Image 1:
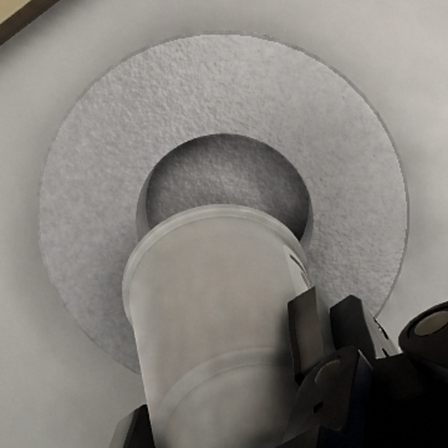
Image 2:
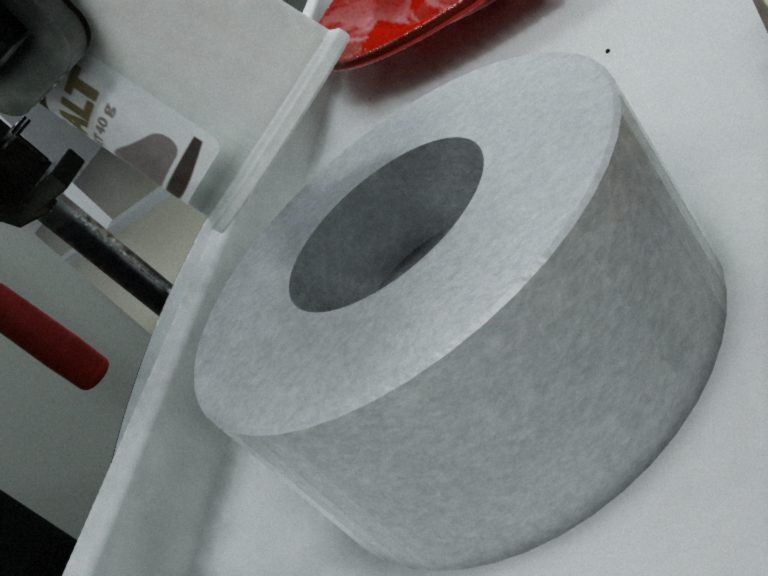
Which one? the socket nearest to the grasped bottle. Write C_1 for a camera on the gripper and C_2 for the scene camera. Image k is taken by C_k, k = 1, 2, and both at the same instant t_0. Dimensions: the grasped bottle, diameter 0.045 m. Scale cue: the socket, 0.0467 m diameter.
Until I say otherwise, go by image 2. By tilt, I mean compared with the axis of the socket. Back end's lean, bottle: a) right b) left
b

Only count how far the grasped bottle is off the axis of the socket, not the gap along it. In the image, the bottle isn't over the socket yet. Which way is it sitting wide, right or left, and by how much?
Left, 3.4 mm

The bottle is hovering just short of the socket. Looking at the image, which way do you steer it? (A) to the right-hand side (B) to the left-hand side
A

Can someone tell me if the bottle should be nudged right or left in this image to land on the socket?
It should be nudged right.

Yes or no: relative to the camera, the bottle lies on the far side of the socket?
Yes

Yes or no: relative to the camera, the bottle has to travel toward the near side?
Yes

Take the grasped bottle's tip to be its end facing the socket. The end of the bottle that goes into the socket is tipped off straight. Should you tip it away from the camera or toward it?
away

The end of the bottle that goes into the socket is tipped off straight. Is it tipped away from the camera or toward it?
toward
